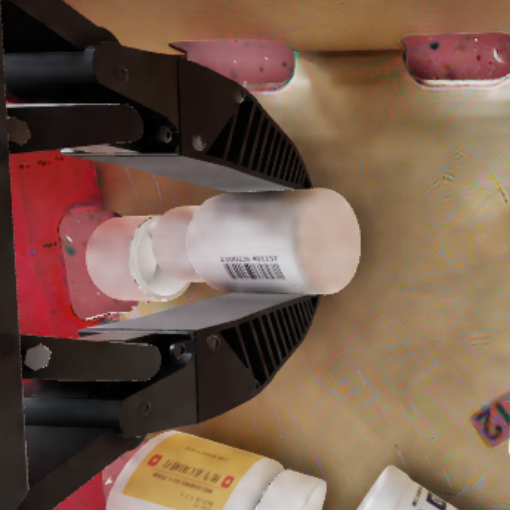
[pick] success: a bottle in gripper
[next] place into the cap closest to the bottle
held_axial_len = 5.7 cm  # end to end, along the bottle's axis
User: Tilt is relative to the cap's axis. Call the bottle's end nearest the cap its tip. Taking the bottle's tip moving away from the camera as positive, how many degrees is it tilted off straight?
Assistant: 12°

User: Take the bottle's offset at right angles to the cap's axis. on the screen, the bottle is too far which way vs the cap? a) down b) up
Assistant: b

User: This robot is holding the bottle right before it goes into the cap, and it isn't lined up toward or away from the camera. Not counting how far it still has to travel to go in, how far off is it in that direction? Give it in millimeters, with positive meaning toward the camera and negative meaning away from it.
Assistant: +3.0 mm
